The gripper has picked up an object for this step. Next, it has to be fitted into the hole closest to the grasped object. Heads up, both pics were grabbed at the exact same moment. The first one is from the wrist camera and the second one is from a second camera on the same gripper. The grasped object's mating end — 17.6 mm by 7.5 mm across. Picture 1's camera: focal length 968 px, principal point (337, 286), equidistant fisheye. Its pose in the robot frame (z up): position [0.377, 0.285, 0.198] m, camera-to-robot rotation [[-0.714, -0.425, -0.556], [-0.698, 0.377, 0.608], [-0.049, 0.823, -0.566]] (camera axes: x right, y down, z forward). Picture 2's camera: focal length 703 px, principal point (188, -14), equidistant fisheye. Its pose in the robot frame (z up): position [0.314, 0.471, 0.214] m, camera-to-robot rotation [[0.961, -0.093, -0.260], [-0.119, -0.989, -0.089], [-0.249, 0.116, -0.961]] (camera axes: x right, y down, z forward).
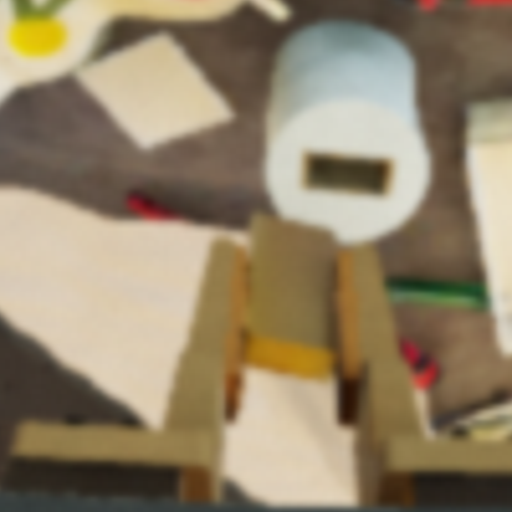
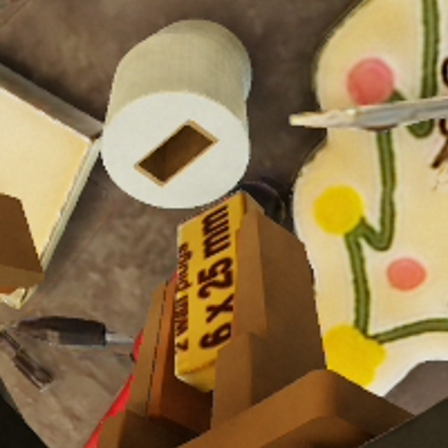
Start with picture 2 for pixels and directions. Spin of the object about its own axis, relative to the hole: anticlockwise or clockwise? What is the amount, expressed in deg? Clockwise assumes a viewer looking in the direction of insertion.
Clockwise, 9°
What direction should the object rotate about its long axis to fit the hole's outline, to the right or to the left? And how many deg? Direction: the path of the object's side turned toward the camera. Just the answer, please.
Left, 9°
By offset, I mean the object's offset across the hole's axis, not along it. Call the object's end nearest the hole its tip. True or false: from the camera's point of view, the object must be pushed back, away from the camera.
True
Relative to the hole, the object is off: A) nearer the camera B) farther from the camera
A
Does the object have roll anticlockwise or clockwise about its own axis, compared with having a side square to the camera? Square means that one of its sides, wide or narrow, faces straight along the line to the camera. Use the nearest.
Anticlockwise
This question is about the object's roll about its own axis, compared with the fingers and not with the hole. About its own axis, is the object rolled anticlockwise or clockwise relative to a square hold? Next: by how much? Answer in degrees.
Clockwise, 12°
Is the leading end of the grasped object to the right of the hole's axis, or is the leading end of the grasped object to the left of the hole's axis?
Right
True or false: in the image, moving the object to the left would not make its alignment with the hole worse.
True
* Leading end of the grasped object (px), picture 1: (290, 235)
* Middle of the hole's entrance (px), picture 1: (347, 174)
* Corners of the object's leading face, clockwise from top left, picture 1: (253, 210), (337, 229), (327, 258), (245, 240)
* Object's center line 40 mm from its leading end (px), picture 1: (292, 358)
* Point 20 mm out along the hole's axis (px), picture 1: (351, 217)
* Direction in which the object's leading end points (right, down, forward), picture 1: [-0.05, -0.57, 0.82]
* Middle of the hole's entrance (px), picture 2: (174, 153)
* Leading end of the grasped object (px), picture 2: (219, 214)
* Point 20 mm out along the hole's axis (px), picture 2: (172, 204)
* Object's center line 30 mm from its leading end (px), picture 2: (222, 321)
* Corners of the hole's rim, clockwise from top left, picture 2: (137, 164), (187, 122), (213, 142), (162, 183)
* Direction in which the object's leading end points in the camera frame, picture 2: [0.02, -0.40, 0.91]
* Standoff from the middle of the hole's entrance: 33 mm
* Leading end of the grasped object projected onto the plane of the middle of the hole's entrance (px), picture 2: (217, 128)
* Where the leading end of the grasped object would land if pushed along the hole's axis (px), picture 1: (291, 161)
